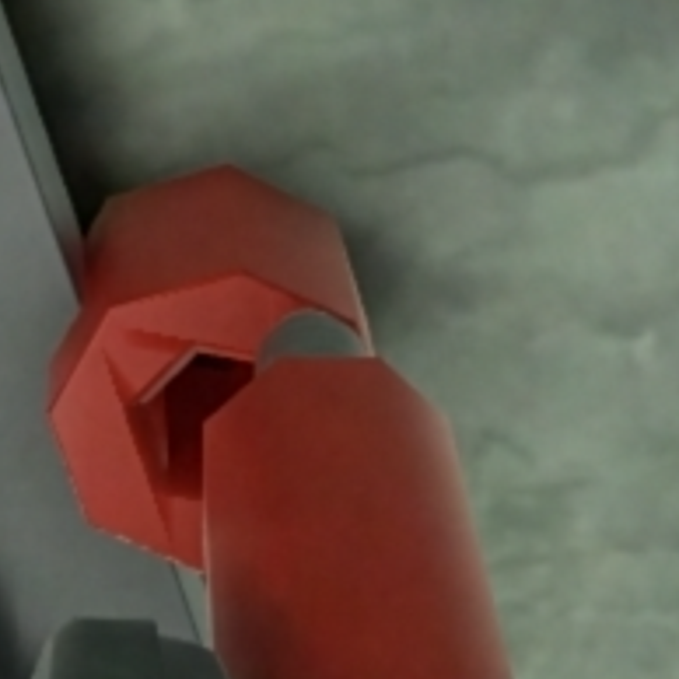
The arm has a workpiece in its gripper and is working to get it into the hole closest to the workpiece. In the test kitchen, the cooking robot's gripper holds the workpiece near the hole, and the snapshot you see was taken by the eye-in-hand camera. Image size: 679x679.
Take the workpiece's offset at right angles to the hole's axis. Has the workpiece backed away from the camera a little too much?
No
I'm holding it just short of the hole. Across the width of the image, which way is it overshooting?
To the right.
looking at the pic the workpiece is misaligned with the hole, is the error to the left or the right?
to the right
